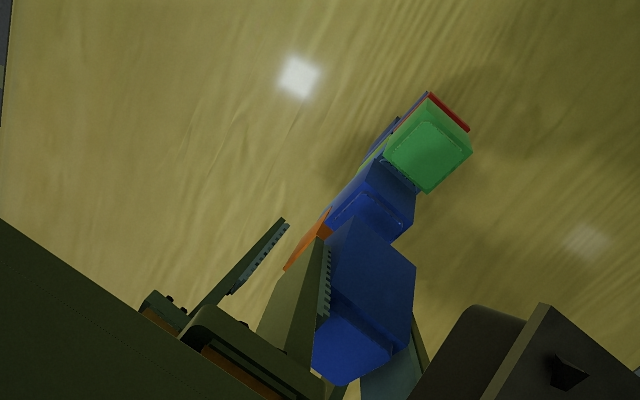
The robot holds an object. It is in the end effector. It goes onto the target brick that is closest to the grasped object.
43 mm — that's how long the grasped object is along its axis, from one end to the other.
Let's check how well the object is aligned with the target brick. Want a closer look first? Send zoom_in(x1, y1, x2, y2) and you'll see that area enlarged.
zoom_in(200, 90, 510, 400)
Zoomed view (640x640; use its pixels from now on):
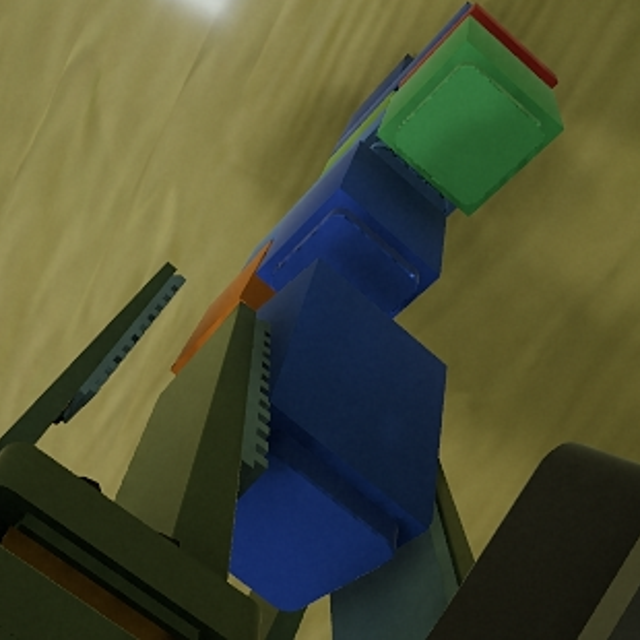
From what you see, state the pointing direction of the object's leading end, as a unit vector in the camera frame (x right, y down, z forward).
[0.25, -0.51, 0.83]
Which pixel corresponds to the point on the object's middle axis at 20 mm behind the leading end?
(306, 429)
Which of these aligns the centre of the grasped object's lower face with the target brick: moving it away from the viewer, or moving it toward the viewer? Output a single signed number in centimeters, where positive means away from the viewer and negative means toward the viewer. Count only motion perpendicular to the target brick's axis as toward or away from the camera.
0.56
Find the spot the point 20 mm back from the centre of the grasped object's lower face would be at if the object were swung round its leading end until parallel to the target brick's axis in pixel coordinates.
(307, 415)
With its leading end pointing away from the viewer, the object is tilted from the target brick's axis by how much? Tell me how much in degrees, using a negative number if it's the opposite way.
-8
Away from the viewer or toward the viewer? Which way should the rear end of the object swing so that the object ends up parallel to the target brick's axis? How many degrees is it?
8 degrees toward
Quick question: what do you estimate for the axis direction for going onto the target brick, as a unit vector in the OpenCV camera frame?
[0.25, -0.38, 0.89]
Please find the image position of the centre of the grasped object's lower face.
(326, 356)
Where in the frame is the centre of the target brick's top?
(342, 283)
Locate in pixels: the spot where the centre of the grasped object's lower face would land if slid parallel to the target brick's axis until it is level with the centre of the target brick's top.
(355, 265)
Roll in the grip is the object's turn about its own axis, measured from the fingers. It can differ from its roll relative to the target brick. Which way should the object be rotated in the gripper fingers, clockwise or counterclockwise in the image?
Counterclockwise
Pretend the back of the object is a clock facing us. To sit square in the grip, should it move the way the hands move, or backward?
It should move backward, 2°.
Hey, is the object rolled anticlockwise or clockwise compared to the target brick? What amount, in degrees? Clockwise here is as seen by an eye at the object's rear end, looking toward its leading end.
2 degrees clockwise
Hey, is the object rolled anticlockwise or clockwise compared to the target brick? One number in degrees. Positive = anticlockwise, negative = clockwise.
-2
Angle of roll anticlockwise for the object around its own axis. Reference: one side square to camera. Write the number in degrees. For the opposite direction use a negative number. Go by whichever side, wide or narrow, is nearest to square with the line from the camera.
-30
